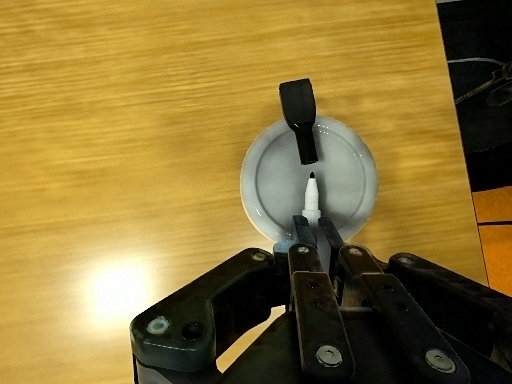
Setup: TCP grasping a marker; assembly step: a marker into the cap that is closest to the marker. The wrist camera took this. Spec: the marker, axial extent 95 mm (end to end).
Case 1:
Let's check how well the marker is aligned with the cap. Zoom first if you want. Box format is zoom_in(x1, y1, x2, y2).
zoom_in(260, 130, 360, 230)
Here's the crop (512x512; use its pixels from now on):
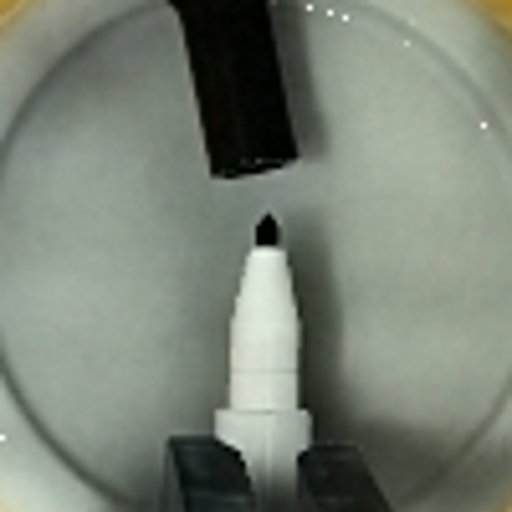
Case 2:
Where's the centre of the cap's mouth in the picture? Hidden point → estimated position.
(255, 169)
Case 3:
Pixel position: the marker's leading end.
(268, 211)
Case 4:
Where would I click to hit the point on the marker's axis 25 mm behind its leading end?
(262, 447)
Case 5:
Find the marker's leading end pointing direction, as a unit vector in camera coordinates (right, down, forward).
[0.03, -1.00, 0.04]
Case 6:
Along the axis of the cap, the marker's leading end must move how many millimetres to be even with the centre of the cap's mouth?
5.3 mm
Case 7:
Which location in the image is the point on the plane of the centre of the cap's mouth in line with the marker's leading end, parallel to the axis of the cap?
(258, 162)
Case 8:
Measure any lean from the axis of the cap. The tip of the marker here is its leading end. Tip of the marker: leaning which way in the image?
Right
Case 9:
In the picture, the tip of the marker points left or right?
right
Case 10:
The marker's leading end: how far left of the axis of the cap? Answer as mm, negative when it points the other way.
-0.5
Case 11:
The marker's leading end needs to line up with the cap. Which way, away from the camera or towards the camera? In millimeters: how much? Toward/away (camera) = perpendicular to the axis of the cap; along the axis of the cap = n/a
Unclear from this view: somewhere between 4.0 mm towards and 13.0 mm away. A closer look or another angle would help.
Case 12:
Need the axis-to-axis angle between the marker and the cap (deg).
12.4°
